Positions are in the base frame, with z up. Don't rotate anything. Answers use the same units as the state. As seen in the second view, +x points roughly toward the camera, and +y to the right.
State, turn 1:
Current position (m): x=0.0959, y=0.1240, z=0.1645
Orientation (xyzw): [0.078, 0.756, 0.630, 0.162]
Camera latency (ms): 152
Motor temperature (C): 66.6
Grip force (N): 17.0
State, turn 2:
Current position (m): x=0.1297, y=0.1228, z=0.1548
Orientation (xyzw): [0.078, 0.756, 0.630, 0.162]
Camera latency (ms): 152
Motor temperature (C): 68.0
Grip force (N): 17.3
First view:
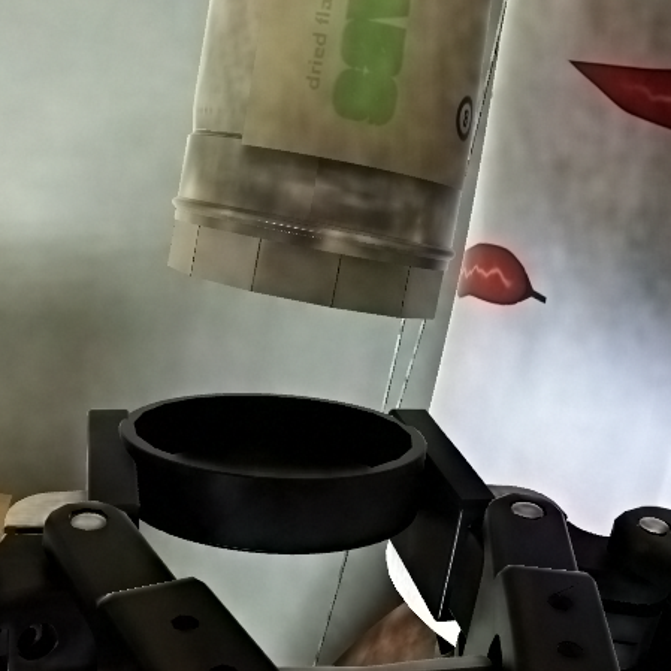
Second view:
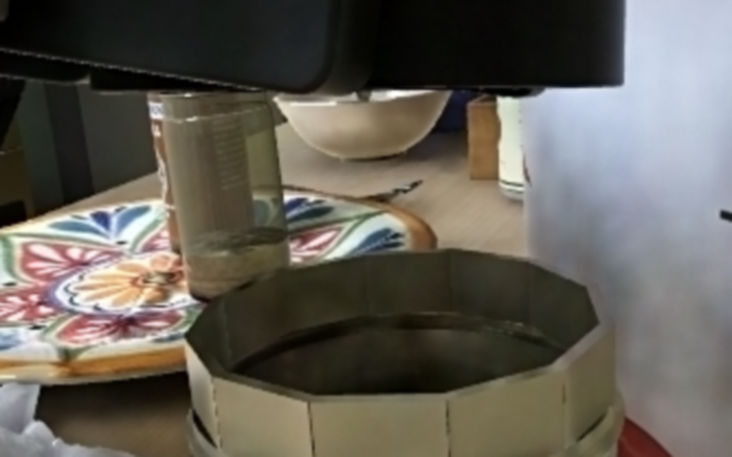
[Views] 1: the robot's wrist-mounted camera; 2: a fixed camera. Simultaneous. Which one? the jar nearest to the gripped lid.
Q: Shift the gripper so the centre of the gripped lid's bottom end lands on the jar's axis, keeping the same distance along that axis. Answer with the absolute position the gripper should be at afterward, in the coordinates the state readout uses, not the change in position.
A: x=0.1297, y=0.1252, z=0.1548
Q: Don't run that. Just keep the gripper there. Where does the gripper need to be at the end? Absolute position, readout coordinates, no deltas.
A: x=0.1297, y=0.1228, z=0.1548
